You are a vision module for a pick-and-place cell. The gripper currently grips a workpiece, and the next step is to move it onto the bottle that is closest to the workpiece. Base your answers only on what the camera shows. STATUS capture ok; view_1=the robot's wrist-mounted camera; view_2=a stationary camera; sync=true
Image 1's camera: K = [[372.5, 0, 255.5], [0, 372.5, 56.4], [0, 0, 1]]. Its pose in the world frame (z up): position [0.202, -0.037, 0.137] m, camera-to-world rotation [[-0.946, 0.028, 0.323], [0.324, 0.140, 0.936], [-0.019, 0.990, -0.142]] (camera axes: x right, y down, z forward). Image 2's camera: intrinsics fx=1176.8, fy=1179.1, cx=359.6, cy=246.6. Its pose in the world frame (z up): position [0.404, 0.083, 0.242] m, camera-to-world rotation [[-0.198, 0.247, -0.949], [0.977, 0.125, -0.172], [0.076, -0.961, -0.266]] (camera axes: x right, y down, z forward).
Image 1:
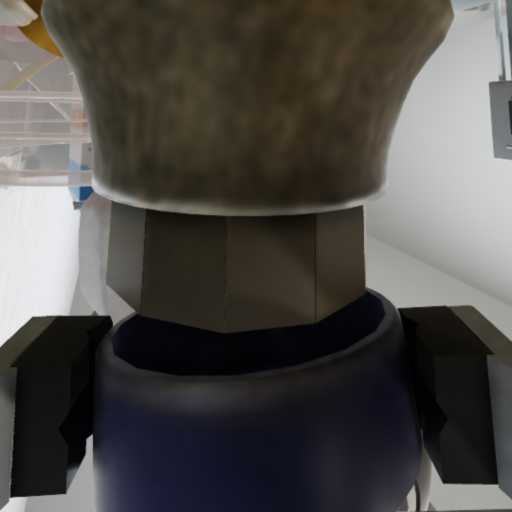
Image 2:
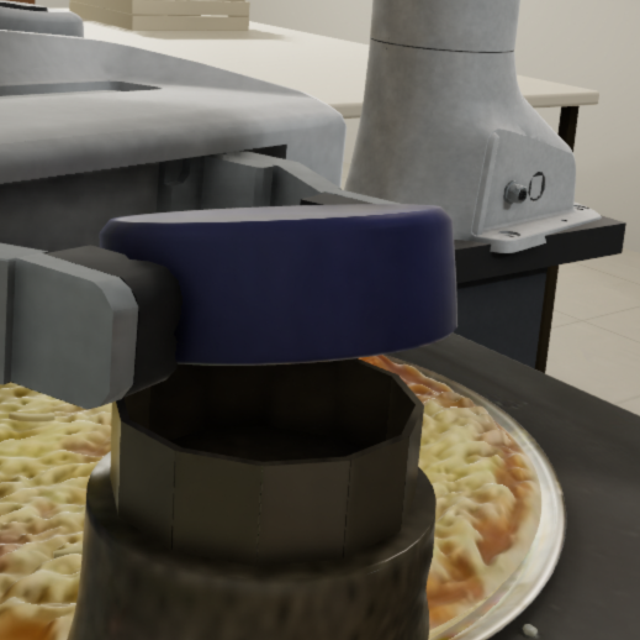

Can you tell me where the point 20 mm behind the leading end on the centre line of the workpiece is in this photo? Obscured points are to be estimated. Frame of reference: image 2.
[277, 212]
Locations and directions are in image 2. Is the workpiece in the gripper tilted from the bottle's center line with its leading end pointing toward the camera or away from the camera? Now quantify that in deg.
toward, 11.5°
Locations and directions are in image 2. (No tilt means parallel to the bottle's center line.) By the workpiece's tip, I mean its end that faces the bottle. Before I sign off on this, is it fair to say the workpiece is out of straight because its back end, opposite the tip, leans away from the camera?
Yes
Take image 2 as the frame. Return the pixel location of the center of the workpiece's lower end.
[282, 335]
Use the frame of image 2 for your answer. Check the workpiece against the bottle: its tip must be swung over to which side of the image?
Left
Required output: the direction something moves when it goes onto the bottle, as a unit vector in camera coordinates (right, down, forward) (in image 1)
[0.02, -0.99, 0.14]
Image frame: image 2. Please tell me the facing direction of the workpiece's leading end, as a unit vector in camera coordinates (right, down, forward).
[0.03, 1.00, 0.07]
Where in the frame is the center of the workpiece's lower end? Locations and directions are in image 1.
[250, 312]
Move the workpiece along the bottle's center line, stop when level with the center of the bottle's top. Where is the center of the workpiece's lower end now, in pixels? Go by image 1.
[251, 259]
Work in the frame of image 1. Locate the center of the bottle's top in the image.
[240, 259]
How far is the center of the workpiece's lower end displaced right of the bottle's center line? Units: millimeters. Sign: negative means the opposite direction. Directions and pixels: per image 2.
1
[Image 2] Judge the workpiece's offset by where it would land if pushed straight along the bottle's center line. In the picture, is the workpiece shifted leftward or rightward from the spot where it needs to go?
It's shifted rightward.
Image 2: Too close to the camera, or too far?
Too far.
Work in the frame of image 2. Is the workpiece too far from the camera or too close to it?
Too far from the camera, by 2 mm.
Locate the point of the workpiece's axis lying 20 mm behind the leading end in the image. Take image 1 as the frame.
[260, 439]
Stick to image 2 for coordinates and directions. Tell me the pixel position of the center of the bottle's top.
[269, 396]
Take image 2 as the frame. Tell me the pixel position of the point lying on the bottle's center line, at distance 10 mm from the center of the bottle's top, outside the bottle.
[273, 338]
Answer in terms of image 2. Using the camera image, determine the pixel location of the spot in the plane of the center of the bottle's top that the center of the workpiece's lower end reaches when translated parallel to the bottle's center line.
[278, 392]
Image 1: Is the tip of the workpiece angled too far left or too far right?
Too far left
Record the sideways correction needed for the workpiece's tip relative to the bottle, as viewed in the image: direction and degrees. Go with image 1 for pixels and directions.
Right, 6.2°
